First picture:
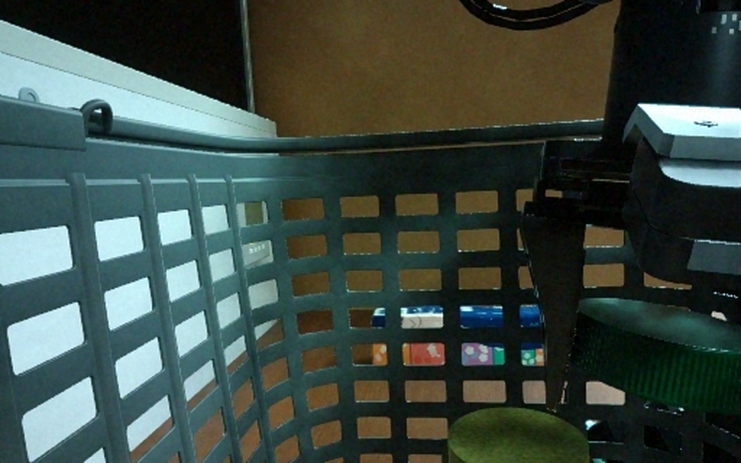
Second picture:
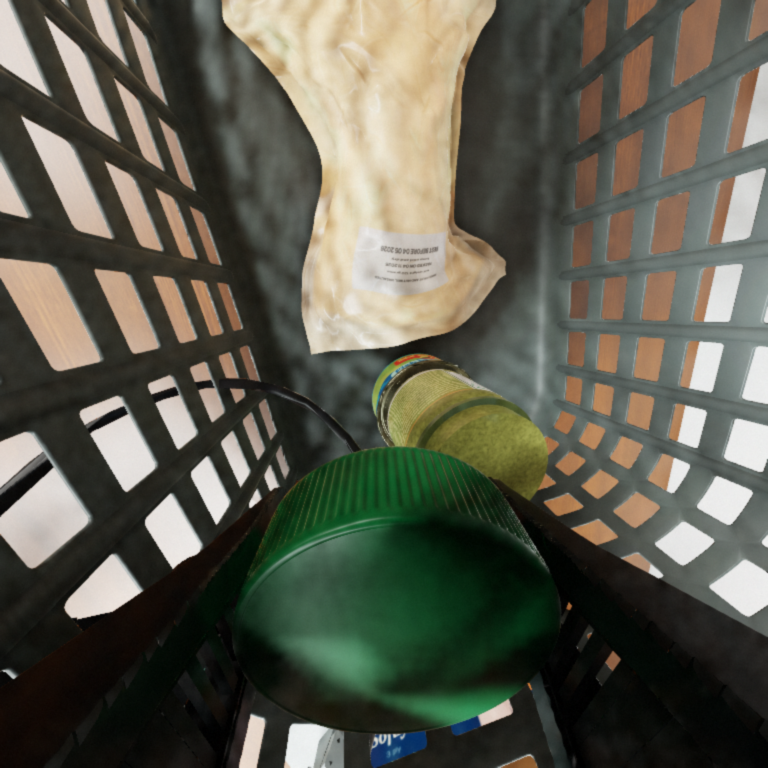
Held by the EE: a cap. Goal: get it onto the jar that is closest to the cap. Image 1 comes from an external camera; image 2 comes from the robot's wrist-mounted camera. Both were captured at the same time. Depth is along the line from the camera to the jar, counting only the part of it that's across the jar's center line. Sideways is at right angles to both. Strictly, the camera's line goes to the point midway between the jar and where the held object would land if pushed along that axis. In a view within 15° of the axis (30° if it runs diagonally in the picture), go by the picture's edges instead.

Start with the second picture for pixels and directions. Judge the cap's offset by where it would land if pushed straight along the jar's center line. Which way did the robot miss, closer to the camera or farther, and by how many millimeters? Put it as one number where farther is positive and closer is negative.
-33.0 mm

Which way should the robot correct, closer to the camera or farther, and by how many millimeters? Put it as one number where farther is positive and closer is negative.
+33.0 mm

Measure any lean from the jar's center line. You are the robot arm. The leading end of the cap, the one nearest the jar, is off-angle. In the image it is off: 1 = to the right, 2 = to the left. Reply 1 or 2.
1

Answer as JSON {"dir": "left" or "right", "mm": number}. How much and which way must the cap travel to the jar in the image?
{"dir": "right", "mm": 41.5}

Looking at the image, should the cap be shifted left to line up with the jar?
No
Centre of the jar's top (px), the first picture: (515, 437)
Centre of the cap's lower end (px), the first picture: (656, 371)
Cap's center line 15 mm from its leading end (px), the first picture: (662, 333)
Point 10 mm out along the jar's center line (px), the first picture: (514, 415)
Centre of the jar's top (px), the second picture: (490, 475)
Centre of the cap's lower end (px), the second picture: (392, 552)
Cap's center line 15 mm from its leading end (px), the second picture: (397, 617)
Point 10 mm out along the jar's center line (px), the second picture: (504, 489)
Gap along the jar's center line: 36.5 mm
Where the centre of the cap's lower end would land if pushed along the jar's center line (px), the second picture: (373, 471)
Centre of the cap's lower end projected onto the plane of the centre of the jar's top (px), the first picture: (655, 462)
